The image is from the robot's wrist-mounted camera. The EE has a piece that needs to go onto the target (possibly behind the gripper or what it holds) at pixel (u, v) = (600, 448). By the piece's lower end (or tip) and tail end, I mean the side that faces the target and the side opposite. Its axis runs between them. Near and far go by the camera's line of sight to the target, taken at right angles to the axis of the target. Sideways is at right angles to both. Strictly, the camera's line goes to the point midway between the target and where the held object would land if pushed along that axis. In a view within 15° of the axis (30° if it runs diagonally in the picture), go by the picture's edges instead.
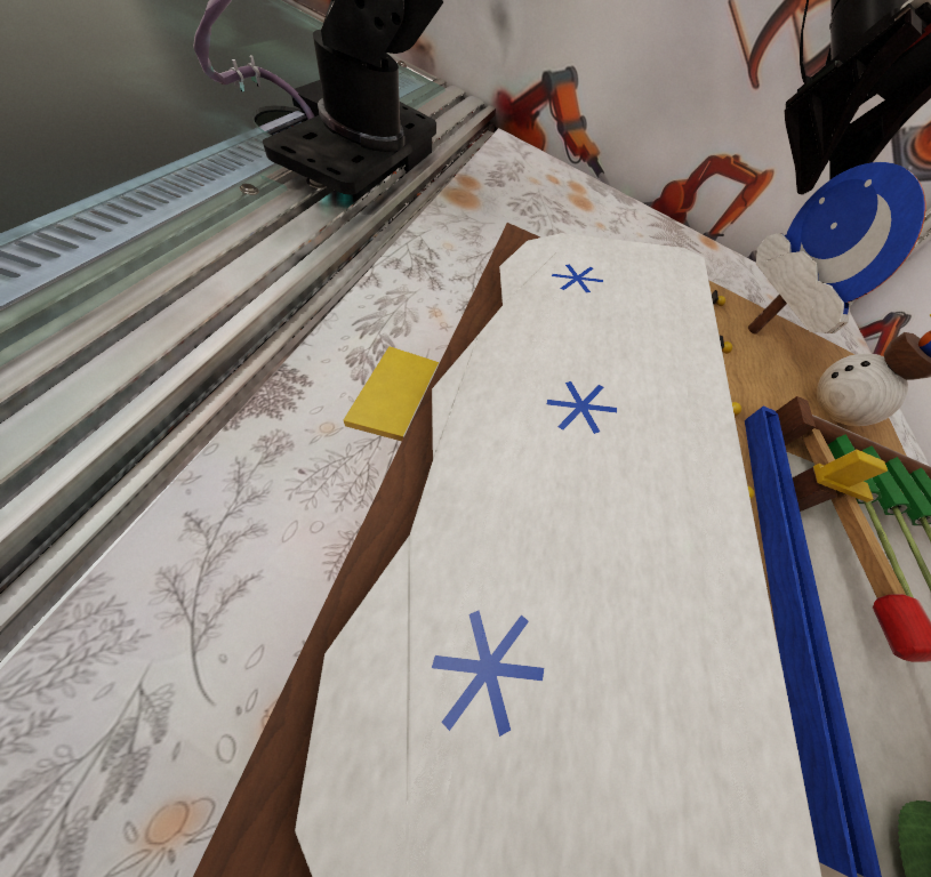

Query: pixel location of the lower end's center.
(583, 413)

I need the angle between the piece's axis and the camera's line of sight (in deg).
39°

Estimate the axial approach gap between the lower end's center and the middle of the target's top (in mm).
22.7 mm

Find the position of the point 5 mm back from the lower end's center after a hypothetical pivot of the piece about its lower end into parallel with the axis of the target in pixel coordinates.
(587, 407)

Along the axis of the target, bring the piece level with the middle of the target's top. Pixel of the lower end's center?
(566, 439)

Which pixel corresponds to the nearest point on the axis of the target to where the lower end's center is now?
(620, 423)

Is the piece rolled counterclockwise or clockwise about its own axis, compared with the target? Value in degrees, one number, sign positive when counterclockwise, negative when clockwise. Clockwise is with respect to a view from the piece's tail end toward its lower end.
0

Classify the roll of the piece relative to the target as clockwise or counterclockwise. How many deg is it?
0°

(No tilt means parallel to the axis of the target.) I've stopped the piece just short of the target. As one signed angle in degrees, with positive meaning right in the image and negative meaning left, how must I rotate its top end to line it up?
16°

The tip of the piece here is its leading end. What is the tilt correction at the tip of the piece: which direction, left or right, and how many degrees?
Left, 16°

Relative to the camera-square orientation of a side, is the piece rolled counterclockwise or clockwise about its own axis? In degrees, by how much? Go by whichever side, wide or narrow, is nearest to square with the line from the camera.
Clockwise, 1°

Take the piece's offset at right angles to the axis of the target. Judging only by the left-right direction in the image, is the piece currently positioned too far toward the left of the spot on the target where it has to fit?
Yes

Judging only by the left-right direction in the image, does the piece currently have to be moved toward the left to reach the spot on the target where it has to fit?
No
